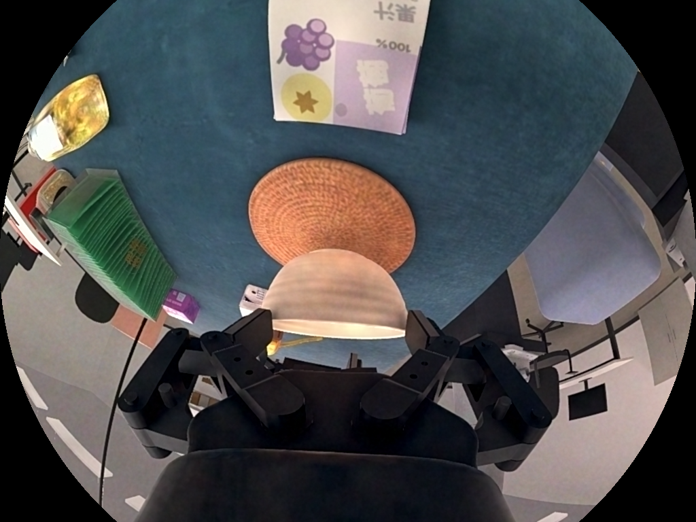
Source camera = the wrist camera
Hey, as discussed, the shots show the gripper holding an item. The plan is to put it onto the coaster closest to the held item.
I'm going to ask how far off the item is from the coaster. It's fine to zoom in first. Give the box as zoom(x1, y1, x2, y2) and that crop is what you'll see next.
zoom(210, 80, 580, 450)
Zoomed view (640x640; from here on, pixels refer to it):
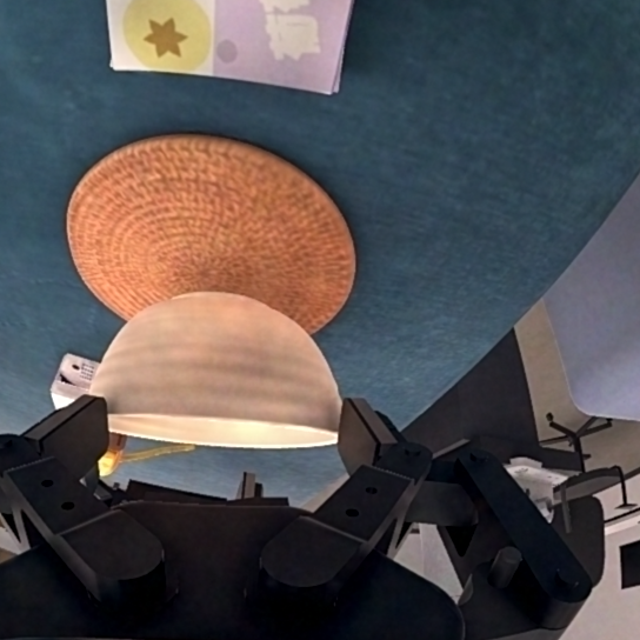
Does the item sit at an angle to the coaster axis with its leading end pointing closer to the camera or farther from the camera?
Closer
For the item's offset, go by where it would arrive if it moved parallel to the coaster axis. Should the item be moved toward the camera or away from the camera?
away from the camera
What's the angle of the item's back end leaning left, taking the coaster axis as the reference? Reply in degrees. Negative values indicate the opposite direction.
-7
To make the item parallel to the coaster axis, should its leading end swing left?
No
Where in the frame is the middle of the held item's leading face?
[218, 314]
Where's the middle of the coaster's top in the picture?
[202, 273]
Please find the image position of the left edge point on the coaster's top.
[65, 241]
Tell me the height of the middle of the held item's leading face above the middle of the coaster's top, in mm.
26 mm
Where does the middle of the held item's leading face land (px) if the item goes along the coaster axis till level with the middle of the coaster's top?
[227, 274]
